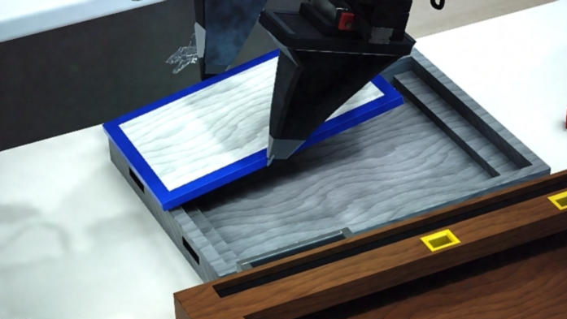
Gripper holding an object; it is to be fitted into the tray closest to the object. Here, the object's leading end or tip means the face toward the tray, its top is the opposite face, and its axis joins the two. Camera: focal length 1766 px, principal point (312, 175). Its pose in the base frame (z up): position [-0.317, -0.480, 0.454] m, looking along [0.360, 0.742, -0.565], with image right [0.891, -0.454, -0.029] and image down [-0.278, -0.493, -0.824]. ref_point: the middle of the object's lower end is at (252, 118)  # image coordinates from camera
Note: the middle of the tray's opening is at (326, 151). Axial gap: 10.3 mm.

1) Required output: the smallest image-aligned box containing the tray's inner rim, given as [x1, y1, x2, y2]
[126, 55, 534, 265]
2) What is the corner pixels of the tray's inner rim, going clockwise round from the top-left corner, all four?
(126, 138), (411, 55), (534, 165), (226, 265)
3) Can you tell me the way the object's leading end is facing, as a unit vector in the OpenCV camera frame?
[0.17, 0.77, 0.61]
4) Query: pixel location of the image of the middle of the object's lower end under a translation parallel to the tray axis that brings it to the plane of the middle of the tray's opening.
(253, 137)
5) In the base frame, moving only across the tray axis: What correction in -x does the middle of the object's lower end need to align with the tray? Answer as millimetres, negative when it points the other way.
-23.9
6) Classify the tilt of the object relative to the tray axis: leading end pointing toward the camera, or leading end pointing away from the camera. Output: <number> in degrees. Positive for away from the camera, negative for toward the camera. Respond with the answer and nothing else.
3
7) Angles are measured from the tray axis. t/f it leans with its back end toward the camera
true
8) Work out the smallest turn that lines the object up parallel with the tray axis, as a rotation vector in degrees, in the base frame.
[0, 9, 0]
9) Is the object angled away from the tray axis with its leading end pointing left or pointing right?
Right
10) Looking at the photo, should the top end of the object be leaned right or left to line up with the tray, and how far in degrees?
Right, 8°
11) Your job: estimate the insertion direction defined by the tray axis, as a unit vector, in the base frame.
[0.00, 0.00, -1.00]
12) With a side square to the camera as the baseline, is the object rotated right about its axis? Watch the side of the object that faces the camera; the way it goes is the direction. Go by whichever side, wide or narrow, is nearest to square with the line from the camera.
Yes
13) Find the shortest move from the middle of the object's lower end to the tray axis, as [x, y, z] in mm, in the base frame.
[23.9, -26.4, 0.0]
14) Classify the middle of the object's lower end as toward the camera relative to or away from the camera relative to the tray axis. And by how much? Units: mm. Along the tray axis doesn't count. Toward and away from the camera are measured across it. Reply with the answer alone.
Away, 13.8 mm
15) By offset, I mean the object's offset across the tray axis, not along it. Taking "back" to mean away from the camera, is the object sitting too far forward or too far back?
too far back
